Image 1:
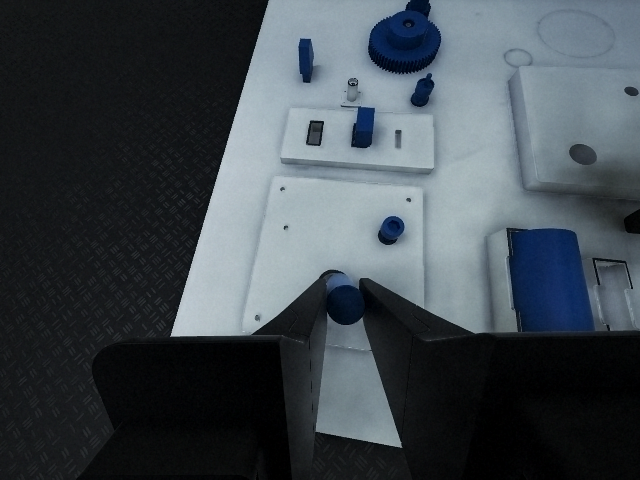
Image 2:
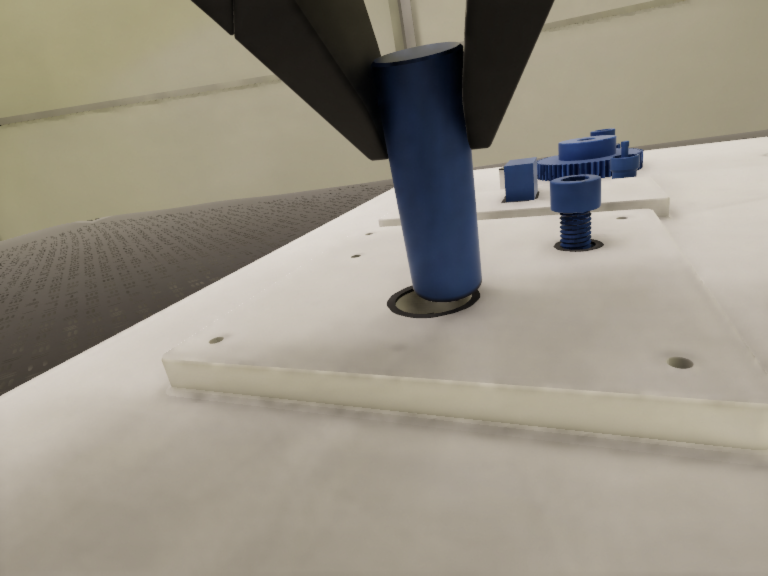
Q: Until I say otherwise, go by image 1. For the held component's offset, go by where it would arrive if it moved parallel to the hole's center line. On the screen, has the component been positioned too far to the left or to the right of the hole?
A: It has been positioned too far to the right.

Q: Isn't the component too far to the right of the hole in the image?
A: Yes

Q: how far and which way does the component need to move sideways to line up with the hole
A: 3.7 mm left

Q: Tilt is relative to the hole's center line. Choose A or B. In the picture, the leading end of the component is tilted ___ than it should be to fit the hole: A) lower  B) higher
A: B

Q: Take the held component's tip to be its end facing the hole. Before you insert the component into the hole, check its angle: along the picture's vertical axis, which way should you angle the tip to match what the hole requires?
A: Down

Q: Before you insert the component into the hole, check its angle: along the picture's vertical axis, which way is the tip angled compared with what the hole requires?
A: Up
